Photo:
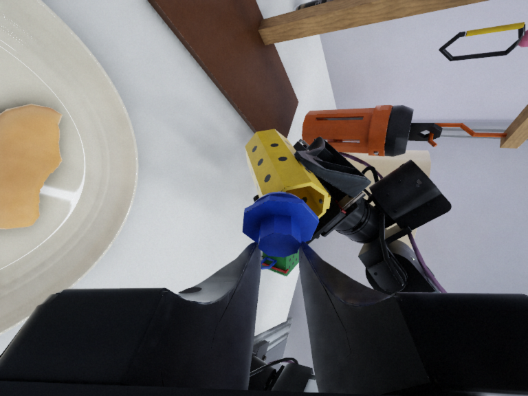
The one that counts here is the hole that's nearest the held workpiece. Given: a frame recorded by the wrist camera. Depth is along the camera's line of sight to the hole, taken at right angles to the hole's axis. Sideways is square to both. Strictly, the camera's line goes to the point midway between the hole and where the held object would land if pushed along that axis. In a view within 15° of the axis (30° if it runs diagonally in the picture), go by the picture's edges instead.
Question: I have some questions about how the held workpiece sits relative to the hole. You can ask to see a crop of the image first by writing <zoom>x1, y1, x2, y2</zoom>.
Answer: <zoom>210, 80, 390, 260</zoom>
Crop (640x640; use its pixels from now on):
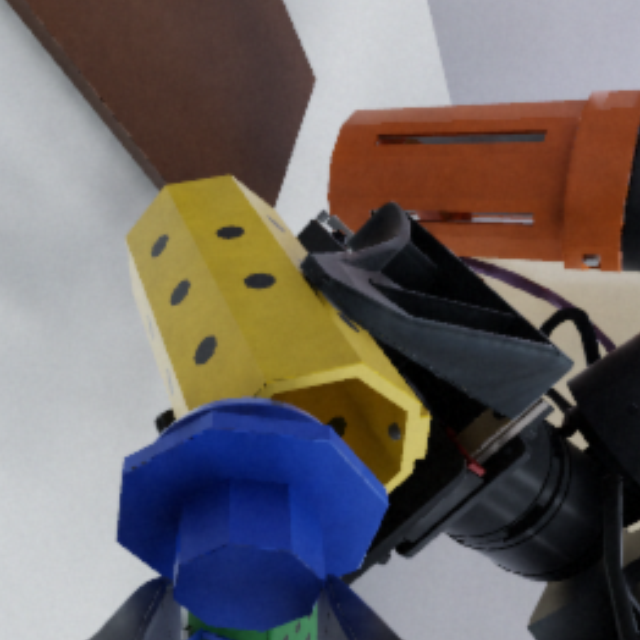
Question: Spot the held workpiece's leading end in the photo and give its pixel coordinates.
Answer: (246, 463)
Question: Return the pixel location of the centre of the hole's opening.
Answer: (313, 462)
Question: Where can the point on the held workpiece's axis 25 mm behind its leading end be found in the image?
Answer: (247, 571)
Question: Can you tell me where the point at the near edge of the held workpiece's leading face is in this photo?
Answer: (213, 397)
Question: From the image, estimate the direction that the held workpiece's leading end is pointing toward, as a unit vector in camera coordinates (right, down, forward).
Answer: [0.05, -0.69, 0.72]
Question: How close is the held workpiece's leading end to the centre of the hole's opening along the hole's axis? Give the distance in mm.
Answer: 6.0 mm
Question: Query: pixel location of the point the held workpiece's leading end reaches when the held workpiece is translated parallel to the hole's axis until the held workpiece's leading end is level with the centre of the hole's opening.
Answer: (238, 443)
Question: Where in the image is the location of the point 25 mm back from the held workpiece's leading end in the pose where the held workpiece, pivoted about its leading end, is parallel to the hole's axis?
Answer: (287, 559)
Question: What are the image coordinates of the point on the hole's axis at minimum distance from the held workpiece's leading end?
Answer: (323, 481)
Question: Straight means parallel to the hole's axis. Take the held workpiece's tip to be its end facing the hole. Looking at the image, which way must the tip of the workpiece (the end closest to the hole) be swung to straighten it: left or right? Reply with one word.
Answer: left
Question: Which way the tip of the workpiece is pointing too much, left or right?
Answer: It points too much to the right.
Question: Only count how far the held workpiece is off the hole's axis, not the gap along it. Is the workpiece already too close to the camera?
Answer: Yes
